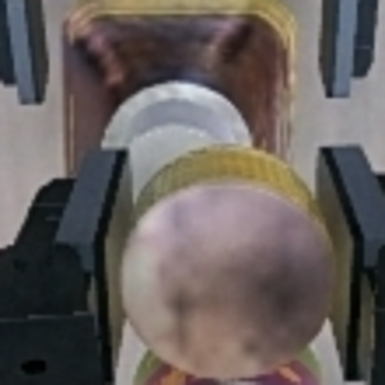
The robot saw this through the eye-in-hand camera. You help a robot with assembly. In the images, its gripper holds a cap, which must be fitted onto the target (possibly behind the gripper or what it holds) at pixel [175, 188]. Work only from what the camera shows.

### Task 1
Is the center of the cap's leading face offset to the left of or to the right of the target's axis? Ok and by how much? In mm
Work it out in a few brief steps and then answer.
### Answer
Leading end at [225, 239], target at [175, 188]
Gap along the axis ≈ 27.3 mm
Pushed straight on, it lands at [219, 186]
Its miss has a component of 44.1 px to the right
Scale that way ≈ 5.25 px/mm
Offset = 44.1 / 5.25 = 8.4 mm
So: 8.4 mm right

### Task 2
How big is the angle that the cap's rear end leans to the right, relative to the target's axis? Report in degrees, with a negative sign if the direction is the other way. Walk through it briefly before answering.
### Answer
Leading end at [225, 239]
20 mm back along its center line: [227, 278]
If it were straight, that would be at [231, 291]
The difference has a component of 2.7 px to the left
At about 6.96 px/mm, that's 2.7 / 6.96 = 0.4 mm
Its rear end leans asin(0.4 / 20) = 1° that way, so its leading end points to the right
So: -1

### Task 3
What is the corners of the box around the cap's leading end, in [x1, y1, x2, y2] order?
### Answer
[127, 144, 323, 330]

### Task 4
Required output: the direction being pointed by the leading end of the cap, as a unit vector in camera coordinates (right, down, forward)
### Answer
[0.02, -0.06, 1.00]

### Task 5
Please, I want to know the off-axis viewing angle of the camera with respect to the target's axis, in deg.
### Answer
19

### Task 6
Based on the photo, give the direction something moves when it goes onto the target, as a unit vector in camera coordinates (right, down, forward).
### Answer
[-0.01, -0.16, 0.99]

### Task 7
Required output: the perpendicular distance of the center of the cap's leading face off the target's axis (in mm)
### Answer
8.4
